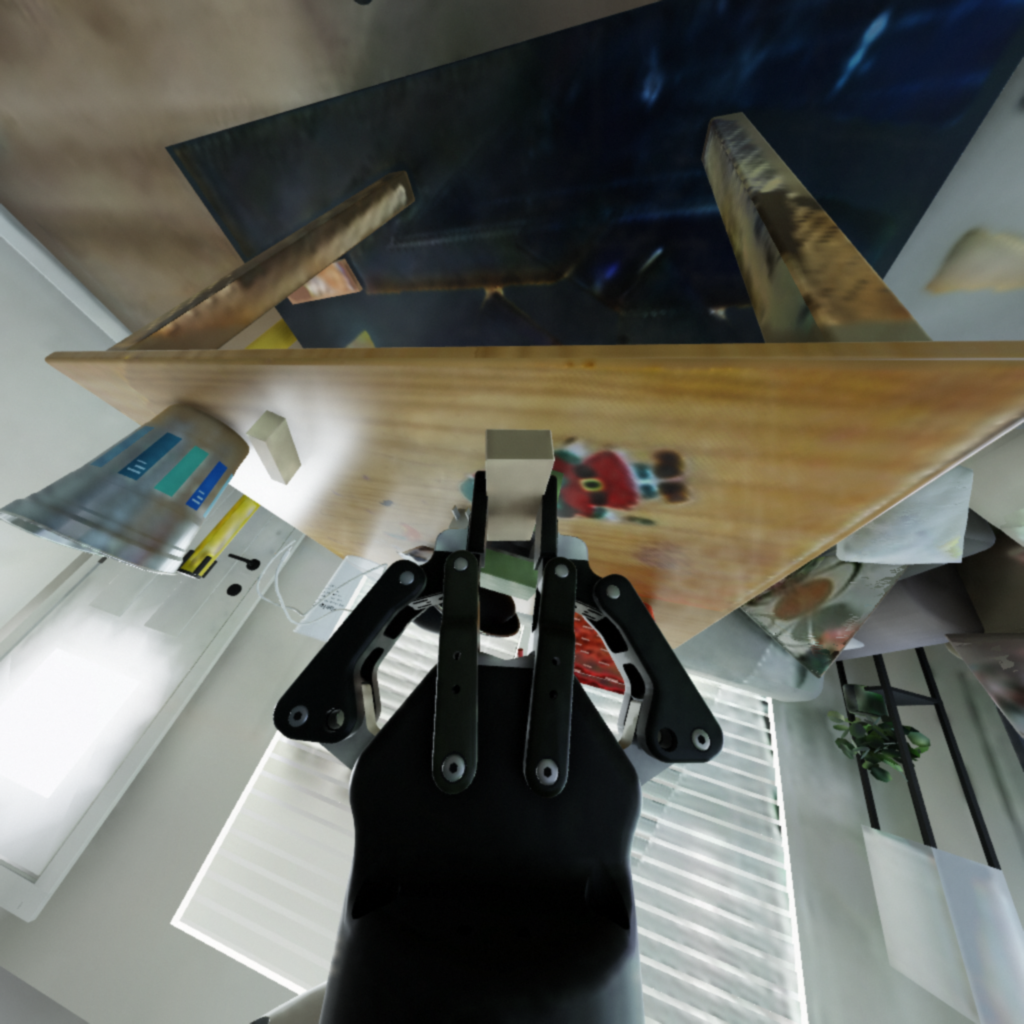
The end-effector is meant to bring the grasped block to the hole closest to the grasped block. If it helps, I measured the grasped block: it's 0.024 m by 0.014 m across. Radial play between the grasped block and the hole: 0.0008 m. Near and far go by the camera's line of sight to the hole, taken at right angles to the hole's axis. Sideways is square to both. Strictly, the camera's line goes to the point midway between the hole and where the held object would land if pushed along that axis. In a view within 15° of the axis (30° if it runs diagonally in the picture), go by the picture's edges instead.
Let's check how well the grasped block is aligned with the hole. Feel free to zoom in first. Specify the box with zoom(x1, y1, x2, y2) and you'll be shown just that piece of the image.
zoom(410, 420, 570, 580)
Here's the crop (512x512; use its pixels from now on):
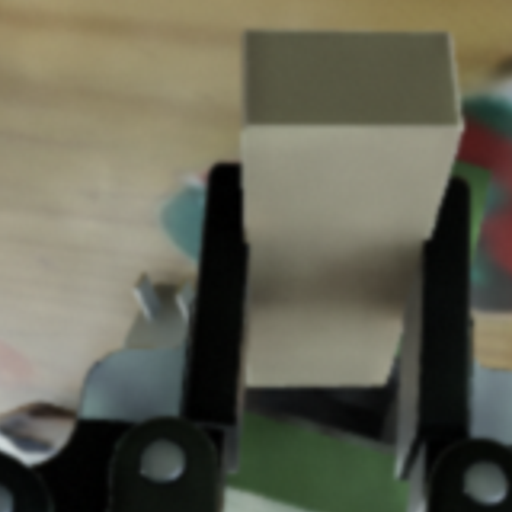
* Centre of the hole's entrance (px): [337, 387]
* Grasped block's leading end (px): [315, 350]
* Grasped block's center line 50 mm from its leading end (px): [335, 198]
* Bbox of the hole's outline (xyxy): [258, 329, 413, 446]
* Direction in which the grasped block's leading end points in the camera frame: [-0.06, 0.45, 0.89]
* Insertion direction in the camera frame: [-0.17, 0.45, 0.88]
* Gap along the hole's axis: 9.5 mm
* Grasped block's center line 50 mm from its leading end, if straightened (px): [374, 199]
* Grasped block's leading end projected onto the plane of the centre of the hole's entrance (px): [307, 370]
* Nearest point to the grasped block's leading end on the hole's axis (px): [347, 367]
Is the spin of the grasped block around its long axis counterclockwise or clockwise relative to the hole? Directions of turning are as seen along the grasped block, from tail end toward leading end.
Counterclockwise
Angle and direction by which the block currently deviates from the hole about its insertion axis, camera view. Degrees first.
17° counterclockwise
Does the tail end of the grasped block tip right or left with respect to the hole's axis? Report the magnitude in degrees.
Left, 6°
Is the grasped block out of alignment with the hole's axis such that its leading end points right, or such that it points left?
Right
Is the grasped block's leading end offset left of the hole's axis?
Yes
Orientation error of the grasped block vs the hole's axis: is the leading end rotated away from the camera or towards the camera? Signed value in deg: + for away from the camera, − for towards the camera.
2
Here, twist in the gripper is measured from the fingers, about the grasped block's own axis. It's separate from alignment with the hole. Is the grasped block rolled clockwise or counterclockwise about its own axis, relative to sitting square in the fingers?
Counterclockwise
